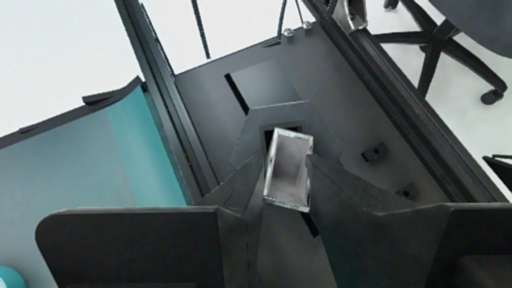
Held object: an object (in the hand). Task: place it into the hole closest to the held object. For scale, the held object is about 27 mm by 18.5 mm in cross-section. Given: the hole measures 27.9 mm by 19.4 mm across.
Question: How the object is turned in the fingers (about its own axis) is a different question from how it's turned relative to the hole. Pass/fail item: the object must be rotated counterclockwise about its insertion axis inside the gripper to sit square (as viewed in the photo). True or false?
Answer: True
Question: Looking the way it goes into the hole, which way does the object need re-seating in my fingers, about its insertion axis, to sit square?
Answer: Counterclockwise
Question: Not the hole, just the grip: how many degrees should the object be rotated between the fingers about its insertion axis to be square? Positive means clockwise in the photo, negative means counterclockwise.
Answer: -15°
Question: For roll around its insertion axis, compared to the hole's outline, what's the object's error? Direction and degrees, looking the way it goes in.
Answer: Clockwise 22°
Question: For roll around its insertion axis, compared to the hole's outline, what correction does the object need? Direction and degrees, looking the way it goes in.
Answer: Counterclockwise 22°
